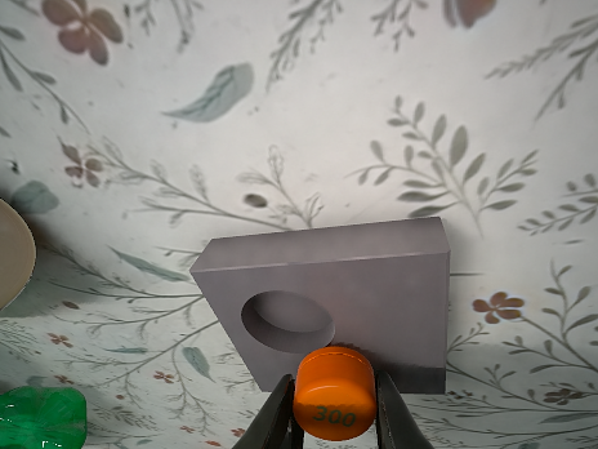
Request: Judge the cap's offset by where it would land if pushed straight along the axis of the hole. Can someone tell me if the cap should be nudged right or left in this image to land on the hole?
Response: It should be nudged left.
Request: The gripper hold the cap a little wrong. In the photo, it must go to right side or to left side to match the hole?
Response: Left side
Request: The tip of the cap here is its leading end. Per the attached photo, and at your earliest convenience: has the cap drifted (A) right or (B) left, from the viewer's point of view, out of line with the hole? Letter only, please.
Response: A
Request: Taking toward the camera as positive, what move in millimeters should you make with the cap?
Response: 18 mm
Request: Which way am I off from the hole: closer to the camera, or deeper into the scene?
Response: Deeper into the scene.
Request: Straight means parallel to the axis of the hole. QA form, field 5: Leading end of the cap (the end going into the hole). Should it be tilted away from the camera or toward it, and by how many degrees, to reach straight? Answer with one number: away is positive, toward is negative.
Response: -14°
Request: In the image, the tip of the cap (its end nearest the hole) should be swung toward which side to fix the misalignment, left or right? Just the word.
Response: right
